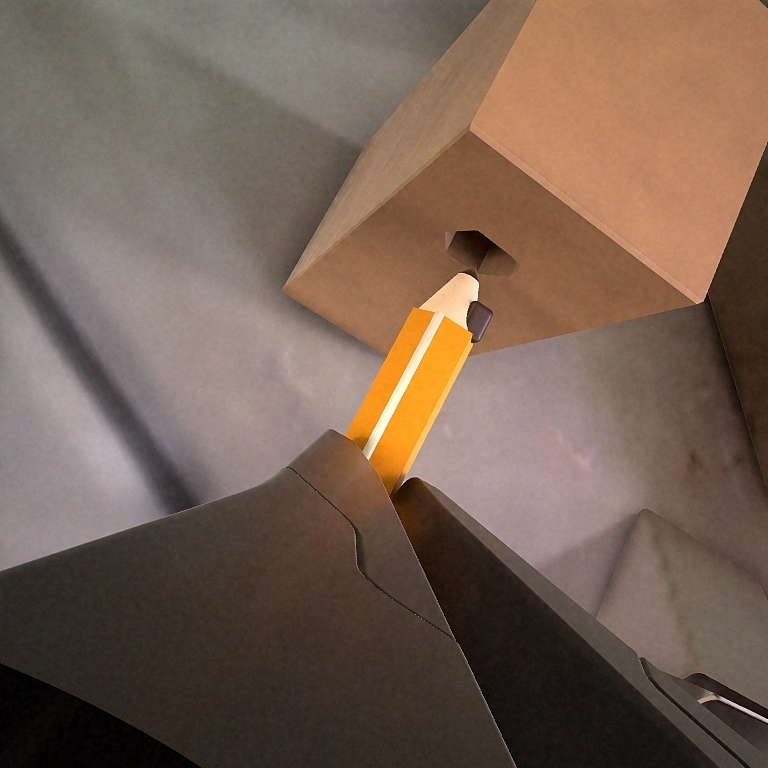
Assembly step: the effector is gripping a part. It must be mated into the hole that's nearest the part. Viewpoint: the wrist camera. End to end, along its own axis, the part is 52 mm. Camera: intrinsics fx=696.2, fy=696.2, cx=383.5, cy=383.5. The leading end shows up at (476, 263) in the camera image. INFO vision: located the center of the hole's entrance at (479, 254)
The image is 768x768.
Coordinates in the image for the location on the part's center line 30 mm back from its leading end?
(374, 458)

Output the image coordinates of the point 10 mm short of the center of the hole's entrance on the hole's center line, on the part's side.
(448, 315)

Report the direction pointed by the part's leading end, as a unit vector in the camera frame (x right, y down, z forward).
[0.46, -0.87, 0.16]

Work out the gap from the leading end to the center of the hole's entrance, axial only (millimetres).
1.4 mm

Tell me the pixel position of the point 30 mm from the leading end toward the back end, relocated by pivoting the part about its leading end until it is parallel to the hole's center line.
(378, 458)

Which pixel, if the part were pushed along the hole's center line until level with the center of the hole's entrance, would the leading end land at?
(480, 255)

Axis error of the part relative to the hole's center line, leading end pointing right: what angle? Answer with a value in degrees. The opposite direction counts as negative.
+0.8

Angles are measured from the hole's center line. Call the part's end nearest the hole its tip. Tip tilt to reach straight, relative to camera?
4.4° away from the camera.

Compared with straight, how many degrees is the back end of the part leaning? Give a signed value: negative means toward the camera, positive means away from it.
+4.4°
